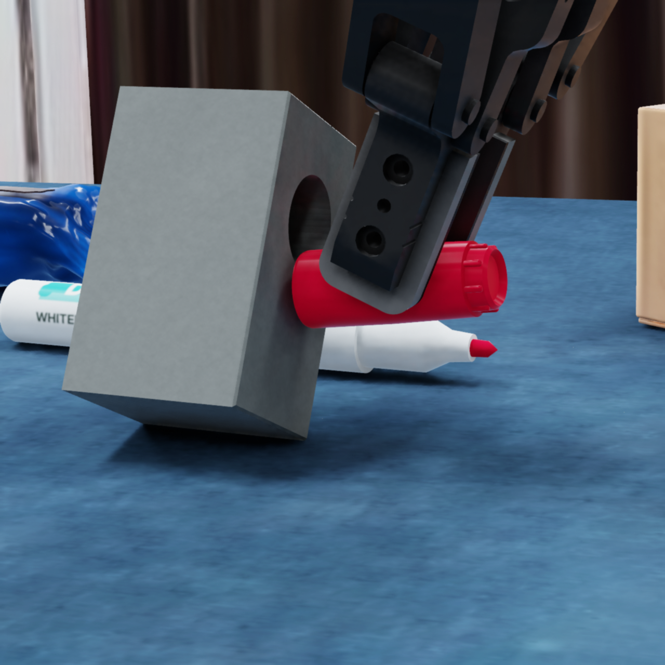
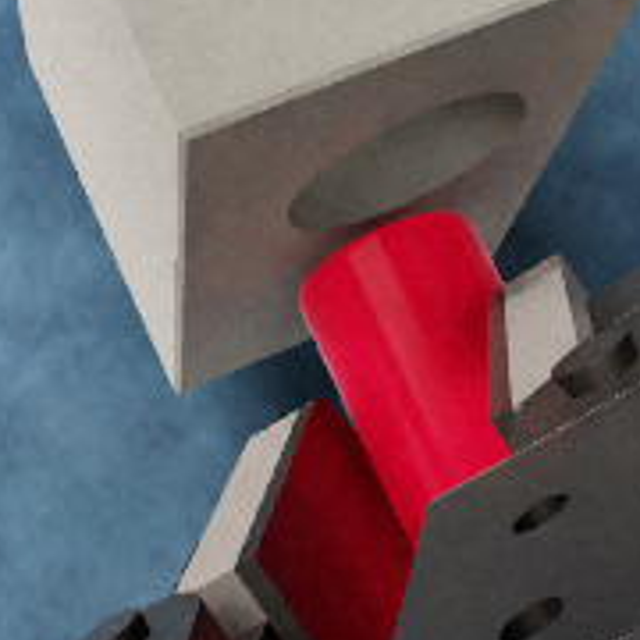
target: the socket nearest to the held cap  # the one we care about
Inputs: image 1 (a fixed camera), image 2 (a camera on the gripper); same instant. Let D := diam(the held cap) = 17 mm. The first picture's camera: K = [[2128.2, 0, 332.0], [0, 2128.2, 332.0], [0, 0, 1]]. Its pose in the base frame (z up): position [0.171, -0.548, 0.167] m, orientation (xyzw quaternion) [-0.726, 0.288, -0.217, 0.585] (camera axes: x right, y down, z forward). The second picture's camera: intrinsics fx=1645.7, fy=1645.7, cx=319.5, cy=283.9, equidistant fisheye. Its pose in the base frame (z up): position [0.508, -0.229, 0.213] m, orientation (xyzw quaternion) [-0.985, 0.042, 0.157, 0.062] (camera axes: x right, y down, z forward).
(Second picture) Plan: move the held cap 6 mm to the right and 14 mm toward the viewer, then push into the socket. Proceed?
Not yet. Tilt the held cap's back end 7.1° away from the viewer, pivoting on its leading end. Then make that move, and guide it straight in.

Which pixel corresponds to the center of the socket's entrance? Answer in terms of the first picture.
[310, 223]

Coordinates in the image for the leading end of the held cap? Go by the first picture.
[308, 289]

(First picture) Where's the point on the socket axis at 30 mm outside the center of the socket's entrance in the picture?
[436, 231]

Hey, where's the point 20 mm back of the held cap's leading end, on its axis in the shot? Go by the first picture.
[392, 284]

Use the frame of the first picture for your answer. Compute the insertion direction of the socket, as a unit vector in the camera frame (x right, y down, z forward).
[-0.90, -0.07, 0.42]

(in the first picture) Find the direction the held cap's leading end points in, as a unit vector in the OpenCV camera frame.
[-0.91, 0.05, 0.42]

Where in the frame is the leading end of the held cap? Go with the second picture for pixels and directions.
[385, 263]

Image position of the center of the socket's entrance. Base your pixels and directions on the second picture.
[408, 163]

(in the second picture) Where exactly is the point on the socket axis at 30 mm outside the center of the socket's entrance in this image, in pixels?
[577, 500]

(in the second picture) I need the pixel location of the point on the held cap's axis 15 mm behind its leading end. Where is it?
[457, 411]

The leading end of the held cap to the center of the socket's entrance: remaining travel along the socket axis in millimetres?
3 mm

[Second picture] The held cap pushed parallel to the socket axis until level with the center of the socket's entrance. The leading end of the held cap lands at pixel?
[370, 233]

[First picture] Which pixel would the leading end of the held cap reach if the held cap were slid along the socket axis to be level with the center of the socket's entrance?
[295, 288]
